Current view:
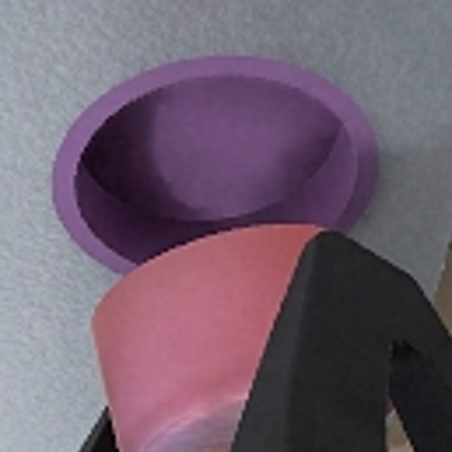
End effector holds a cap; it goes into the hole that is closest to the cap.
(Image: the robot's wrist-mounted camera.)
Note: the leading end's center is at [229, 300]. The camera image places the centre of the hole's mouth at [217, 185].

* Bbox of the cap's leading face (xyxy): [90, 224, 362, 364]
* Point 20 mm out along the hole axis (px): [237, 314]
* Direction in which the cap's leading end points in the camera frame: [-0.27, -0.85, 0.45]
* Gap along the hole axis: 11.9 mm
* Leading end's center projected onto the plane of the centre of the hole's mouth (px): [218, 227]
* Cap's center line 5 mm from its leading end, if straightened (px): [234, 333]

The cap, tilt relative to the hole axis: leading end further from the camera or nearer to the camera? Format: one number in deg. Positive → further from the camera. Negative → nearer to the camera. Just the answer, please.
-13.5

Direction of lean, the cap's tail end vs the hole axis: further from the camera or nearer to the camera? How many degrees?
Further, 13.5°

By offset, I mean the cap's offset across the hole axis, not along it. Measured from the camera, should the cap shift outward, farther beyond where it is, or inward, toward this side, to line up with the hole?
Inward

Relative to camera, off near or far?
Far
